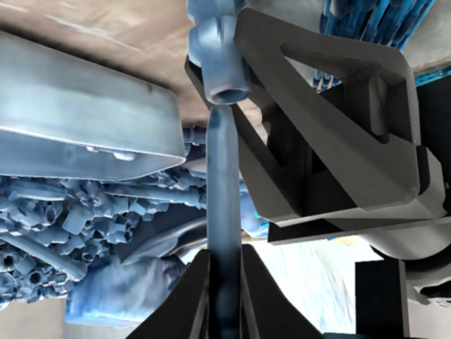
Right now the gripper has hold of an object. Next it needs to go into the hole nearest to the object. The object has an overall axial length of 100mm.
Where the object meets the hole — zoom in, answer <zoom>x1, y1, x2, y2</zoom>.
<zoom>130, 40, 290, 200</zoom>
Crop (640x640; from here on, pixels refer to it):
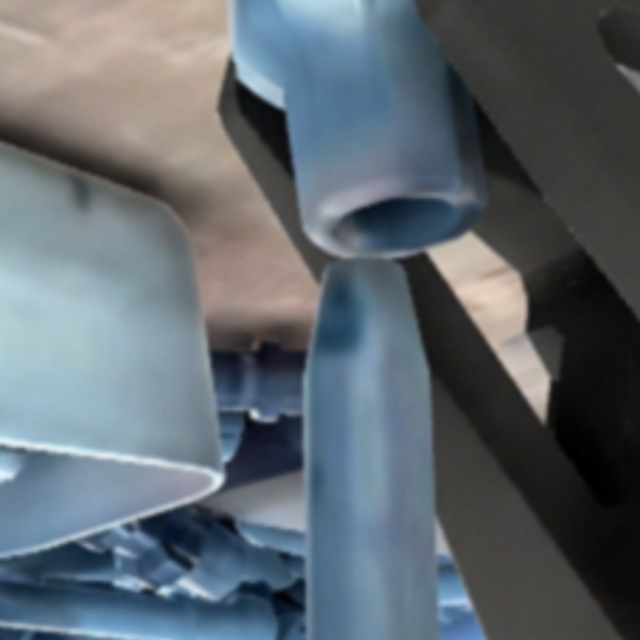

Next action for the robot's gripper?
Swing the object's back end 6° to the right, pivoting on its leading end. Move the object 3.3 mm to the right and 3.6 mm toward the viewer. Then guide it straight in.

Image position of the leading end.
(363,271)

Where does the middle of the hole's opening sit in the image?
(396,224)

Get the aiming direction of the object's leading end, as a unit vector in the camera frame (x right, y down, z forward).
[-0.03, -0.98, 0.21]

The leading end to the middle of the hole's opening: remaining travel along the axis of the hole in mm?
2.2 mm

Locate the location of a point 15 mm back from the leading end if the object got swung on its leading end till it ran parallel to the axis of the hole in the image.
(388,445)

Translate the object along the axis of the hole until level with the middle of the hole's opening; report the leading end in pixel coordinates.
(359,246)

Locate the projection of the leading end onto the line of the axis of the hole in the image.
(400,249)

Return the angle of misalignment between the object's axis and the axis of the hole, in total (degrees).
6
